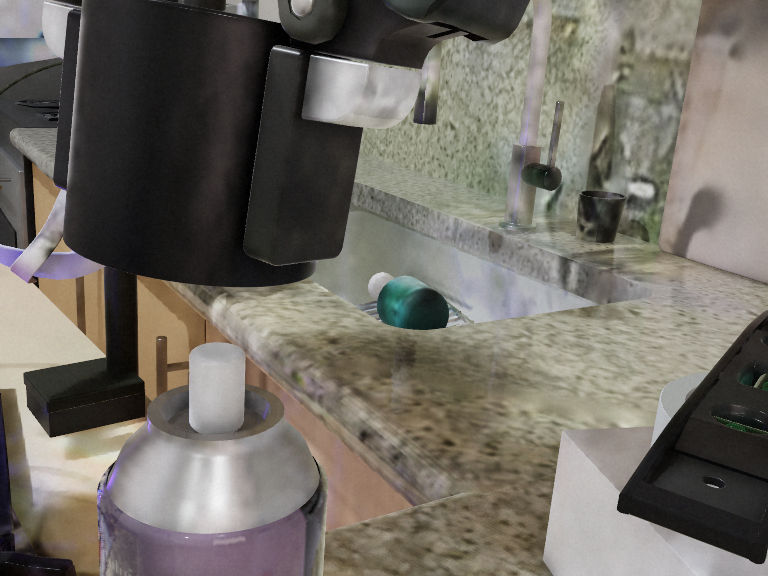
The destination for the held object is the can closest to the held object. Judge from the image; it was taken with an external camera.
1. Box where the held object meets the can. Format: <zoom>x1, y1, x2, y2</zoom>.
<zoom>0, 0, 390, 390</zoom>
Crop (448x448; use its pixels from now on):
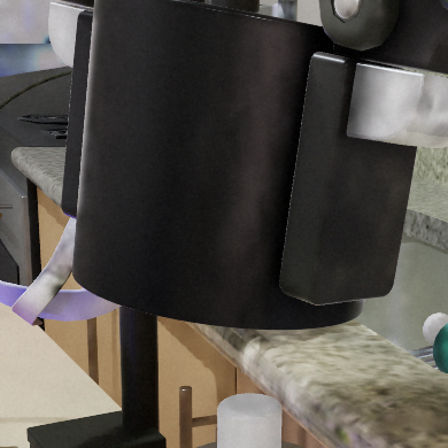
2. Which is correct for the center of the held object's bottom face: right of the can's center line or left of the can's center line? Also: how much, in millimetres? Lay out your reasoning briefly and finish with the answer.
Leading end at (223, 287), can at (250, 402)
Gap along the axis ≈ 22.2 mm
Pushed straight on, it lands at (222, 400)
Its miss has a component of 27.3 px left
Scale that way ≈ 5.41 px/mm
Offset = 27.3 / 5.41 = 5.0 mm
Answer: 5.0 mm left
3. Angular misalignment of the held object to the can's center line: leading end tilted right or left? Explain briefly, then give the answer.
Leading end at (223, 287)
30 mm back along its center line: (244, 121)
If it were straight, that would be at (224, 119)
The difference has a component of 20.4 px right
At about 5.91 px/mm, that's 20.4 / 5.91 = 3.5 mm
Its back end leans asin(3.5 / 30) = 7° that way, so its leading end points left
Answer: Left
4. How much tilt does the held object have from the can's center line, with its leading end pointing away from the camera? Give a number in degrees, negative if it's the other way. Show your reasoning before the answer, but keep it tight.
If it were straight, the held object would be seen about 75° from end-on
It's seen about 76° from end-on
Its back end leans 76 - 75 = 1° away from the camera, so its leading end points toward the camera
Answer: -1
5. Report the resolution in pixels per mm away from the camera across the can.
2.0
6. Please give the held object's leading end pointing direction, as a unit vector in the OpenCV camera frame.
[-0.18, 0.95, 0.25]
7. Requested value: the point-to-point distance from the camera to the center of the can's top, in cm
18.0 cm
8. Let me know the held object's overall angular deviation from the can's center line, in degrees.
7
